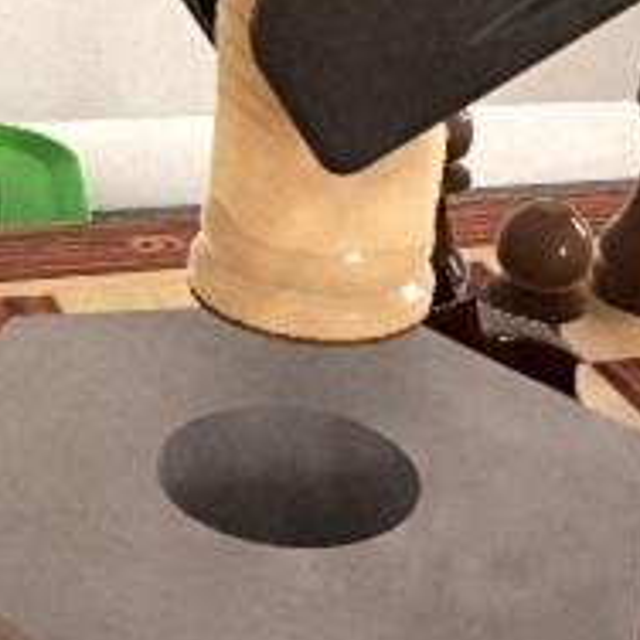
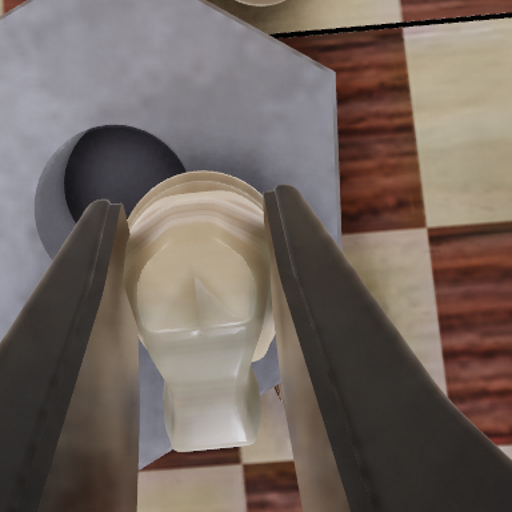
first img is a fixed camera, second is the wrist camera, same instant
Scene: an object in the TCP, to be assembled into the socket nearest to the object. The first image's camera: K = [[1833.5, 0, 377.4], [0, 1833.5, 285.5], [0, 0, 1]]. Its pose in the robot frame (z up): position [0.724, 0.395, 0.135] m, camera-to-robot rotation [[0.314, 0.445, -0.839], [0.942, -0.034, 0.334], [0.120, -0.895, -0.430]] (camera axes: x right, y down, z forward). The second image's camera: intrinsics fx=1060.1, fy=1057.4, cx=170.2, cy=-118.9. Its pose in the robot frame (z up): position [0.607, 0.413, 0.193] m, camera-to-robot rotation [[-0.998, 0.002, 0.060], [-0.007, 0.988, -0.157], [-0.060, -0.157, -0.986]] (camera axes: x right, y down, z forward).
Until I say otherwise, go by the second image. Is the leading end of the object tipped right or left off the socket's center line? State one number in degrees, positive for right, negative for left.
-1
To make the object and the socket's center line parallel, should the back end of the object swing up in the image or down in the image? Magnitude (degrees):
1 degree up
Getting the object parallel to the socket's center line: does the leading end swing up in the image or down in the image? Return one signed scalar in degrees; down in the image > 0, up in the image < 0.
1
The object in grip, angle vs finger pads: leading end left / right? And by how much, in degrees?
0 degrees
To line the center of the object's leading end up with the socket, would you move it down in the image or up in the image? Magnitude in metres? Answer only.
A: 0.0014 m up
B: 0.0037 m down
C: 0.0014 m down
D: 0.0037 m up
D
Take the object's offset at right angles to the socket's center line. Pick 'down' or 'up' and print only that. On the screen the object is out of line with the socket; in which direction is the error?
down
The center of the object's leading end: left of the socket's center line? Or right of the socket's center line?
Right
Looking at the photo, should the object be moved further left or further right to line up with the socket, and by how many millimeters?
Further left, 10.6 mm
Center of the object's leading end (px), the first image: (309, 291)
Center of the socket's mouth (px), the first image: (289, 472)
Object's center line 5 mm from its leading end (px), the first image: (317, 229)
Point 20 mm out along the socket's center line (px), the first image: (319, 211)
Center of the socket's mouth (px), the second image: (114, 206)
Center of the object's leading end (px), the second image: (204, 255)
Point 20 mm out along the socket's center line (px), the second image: (90, 236)
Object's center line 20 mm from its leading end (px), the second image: (203, 305)
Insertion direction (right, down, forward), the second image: [0.06, 0.16, 0.99]
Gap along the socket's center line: 0.0087 m
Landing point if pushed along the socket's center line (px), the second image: (206, 241)
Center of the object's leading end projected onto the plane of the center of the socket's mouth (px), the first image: (297, 394)
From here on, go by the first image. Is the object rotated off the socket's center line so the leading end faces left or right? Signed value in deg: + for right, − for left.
-1
